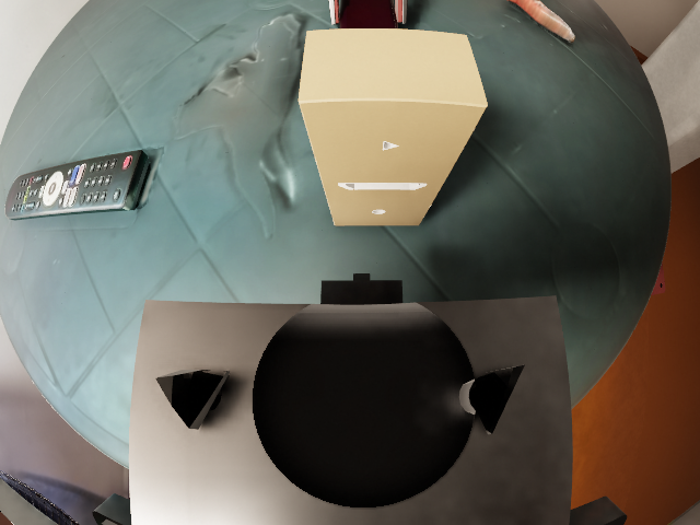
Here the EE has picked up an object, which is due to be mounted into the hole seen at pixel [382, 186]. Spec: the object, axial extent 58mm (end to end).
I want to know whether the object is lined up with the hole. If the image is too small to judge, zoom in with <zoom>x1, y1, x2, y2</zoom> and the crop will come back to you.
<zoom>240, 130, 430, 320</zoom>
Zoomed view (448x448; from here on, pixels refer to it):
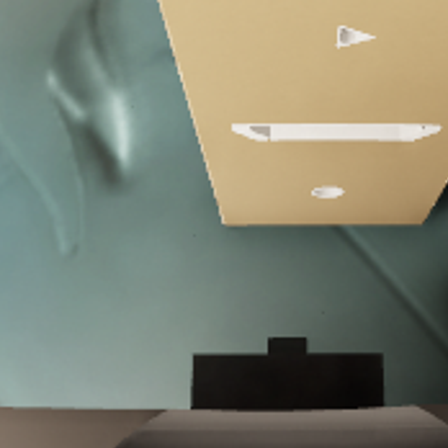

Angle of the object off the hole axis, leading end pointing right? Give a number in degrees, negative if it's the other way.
0

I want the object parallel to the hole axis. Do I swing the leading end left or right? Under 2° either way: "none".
none

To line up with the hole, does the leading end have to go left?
no

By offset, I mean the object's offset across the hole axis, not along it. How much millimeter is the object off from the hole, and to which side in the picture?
8.7 mm to the left

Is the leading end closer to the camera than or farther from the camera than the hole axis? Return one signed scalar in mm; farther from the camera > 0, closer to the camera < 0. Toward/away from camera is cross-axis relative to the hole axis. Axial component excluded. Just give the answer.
-9.2

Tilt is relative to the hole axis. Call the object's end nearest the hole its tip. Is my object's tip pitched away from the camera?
Yes.

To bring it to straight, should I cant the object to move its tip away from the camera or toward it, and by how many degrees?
Tip toward the camera, 10°
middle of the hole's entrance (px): [336, 132]
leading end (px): [287, 339]
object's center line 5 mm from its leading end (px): [287, 370]
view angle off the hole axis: 66°
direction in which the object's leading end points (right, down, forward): [0.01, -0.94, 0.34]
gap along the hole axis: 38.3 mm
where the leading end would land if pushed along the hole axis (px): [285, 110]
